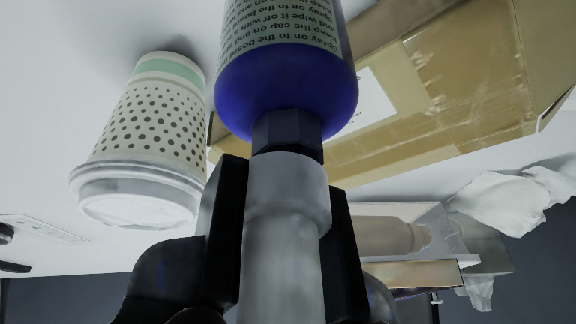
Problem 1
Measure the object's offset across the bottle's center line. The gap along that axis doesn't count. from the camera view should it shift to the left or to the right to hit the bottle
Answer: to the right
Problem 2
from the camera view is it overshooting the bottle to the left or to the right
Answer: to the left
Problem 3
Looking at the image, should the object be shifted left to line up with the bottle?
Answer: No
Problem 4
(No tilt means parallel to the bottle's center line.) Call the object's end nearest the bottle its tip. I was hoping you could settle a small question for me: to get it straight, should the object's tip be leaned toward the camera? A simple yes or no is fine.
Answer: Yes
